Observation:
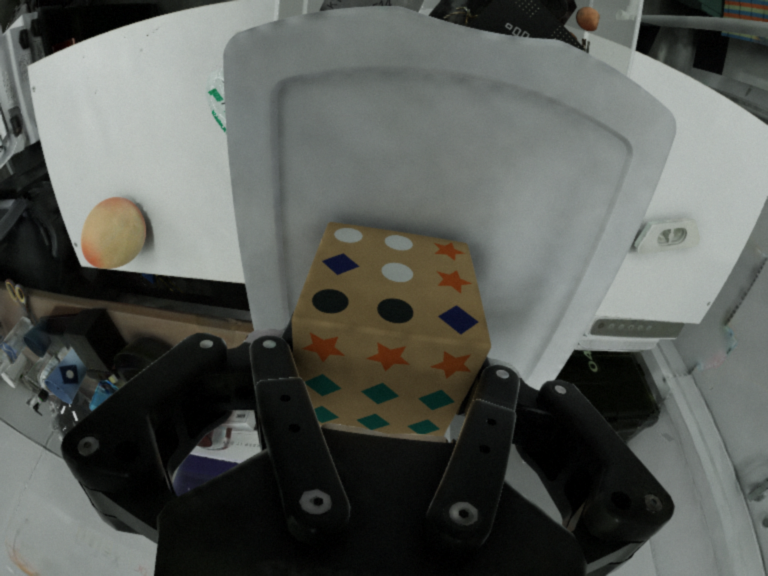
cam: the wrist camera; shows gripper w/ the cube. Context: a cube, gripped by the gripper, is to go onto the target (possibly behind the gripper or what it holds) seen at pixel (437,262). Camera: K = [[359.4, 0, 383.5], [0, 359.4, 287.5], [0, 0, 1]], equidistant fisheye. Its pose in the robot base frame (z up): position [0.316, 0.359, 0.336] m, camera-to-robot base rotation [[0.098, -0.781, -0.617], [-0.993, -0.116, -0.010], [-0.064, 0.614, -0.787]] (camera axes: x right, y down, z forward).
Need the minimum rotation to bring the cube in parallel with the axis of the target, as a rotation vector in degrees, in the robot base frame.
[0, 0, 0]
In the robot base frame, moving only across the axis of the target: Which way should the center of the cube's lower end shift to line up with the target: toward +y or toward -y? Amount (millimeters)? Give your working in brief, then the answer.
Move to the right ≈ 21.7 mm, along [0.15, -0.99, 0.00]
Move away from the viewer ≈ -10.9 mm, along [-0.99, -0.15, 0.00]
y: 21.7 × -0.99 + -10.9 × -0.15 = -19.8 mm
Answer: 19.8 mm -y
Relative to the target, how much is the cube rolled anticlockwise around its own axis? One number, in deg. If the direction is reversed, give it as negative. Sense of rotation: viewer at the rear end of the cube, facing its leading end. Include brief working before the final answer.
Across its leading end, its midline runs from [325, 276] to [451, 295]
Matched to the target, that would run from [324, 278] to [451, 293]
So it's rolled about 2° clockwise
Answer: -2
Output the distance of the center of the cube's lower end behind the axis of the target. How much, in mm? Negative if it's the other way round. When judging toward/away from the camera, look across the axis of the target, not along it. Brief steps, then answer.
Leading end at [388, 286], target at [437, 262]
Gap along the axis ≈ 2.8 mm
Pushed straight on, it lands at [389, 282]
Its miss has a component of 20.2 px away from the viewer
Scale that way ≈ 1.84 px/mm
Offset = 20.2 / 1.84 = 11.0 mm
Answer: 11.0
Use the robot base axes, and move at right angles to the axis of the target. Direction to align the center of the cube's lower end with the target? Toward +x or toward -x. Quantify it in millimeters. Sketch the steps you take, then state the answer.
Move to the right ≈ 21.7 mm, along [0.15, -0.99, 0.00]
Move away from the viewer ≈ -10.9 mm, along [-0.99, -0.15, 0.00]
x: 21.7 × 0.15 + -10.9 × -0.99 = 14.0 mm
Answer: 14.0 mm +x
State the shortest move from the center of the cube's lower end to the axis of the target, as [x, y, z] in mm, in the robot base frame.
[14.0, -19.8, 0.0]
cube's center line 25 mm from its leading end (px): [385, 325]
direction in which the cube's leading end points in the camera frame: [0.06, -0.62, 0.78]
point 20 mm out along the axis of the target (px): [440, 290]
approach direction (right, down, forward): [0.06, -0.61, 0.79]
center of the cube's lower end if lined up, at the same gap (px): [438, 265]
